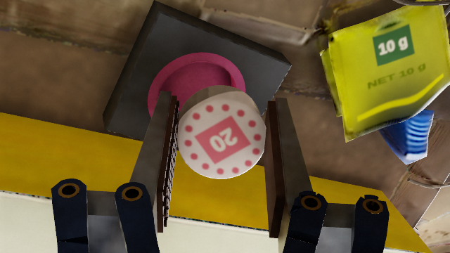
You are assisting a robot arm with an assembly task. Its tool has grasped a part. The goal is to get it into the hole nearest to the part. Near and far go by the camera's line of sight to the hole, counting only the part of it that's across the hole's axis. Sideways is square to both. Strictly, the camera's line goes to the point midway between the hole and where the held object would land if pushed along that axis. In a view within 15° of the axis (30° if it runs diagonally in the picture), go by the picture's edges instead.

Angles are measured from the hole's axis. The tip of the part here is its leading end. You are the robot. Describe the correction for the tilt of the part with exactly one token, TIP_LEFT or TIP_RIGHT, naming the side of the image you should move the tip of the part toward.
TIP_LEFT
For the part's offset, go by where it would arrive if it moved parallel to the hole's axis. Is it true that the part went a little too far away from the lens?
Yes
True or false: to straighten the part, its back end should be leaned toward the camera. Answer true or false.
false
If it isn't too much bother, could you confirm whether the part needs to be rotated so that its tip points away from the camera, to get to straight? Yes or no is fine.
No
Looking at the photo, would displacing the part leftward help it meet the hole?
Yes
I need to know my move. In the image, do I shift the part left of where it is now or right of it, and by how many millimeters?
Left of it, 3.6 mm
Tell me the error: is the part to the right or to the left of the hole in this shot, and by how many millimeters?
To the right, 3.6 millimeters
